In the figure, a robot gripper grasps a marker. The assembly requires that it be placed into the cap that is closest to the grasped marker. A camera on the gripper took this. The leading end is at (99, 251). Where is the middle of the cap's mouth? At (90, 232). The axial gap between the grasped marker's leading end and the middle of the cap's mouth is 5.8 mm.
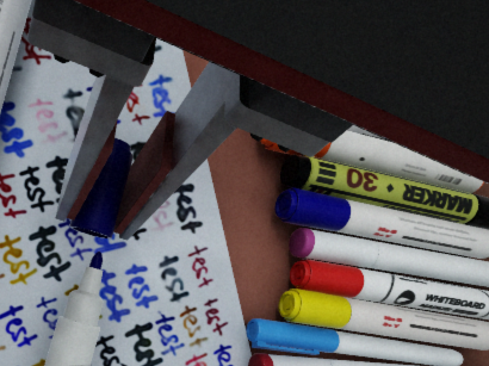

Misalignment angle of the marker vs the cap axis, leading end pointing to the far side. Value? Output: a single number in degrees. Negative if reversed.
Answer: 2.1
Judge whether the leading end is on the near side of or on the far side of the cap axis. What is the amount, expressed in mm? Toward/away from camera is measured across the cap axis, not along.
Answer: Unclear from this view: probably between 13.0 mm to the near side and 4.0 mm to the far side. A closer look or another angle would help.
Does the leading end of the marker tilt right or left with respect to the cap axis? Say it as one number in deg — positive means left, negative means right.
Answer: -0.7
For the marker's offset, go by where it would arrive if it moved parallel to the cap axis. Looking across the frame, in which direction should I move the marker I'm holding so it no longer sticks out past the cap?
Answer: To the left.
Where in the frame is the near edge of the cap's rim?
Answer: (90, 230)
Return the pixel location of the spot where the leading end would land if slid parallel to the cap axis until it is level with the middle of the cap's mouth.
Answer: (103, 235)
